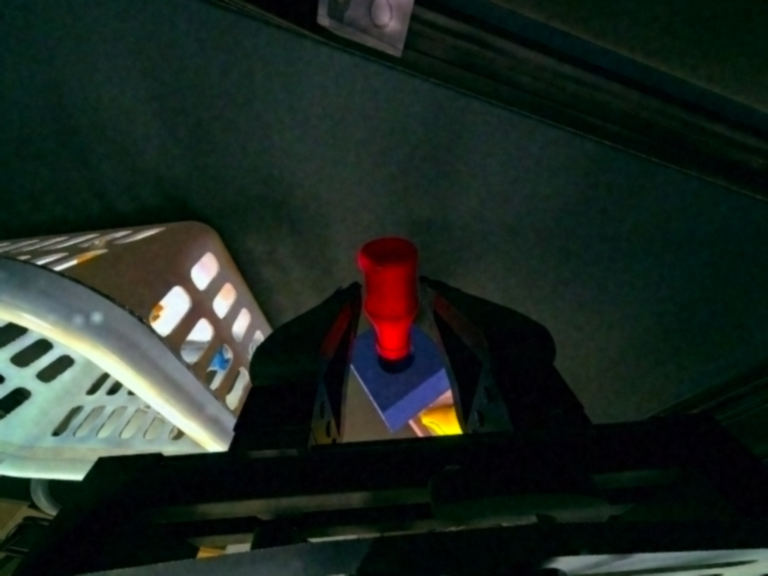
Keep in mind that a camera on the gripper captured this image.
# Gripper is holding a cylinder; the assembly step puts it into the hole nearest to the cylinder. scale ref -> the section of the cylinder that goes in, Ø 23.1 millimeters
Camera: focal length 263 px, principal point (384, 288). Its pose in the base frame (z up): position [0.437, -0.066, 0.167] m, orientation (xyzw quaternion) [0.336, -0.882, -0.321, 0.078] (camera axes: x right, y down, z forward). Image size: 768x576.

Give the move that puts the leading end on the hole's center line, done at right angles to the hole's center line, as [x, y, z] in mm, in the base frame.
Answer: [0.7, 1.0, -1.4]

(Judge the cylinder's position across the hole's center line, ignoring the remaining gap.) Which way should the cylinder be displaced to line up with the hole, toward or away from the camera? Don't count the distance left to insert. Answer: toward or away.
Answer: away

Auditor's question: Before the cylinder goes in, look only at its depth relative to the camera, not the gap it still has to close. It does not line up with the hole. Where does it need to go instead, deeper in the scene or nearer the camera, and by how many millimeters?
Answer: Deeper in the scene, 1.8 mm

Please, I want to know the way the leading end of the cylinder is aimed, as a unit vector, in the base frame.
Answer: [-0.69, 0.72, 0.03]

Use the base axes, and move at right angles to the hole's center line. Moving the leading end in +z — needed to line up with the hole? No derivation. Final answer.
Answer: No

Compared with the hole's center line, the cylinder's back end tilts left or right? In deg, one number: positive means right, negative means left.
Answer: +11

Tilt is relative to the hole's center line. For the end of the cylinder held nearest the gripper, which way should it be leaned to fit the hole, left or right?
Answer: left

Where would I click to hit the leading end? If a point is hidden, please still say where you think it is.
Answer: (393, 346)

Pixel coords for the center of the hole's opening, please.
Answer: (396, 356)

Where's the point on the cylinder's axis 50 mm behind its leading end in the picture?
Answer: (390, 288)

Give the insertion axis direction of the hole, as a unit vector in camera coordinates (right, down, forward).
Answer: [0.26, 0.77, 0.58]

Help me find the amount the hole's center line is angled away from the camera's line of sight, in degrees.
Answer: 40 degrees

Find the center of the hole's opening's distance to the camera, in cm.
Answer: 19.6 cm

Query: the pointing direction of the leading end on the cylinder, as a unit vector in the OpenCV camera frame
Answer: [0.06, 0.80, 0.60]

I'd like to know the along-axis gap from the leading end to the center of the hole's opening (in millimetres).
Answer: 12.7 mm

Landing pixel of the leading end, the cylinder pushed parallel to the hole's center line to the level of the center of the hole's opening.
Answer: (397, 358)
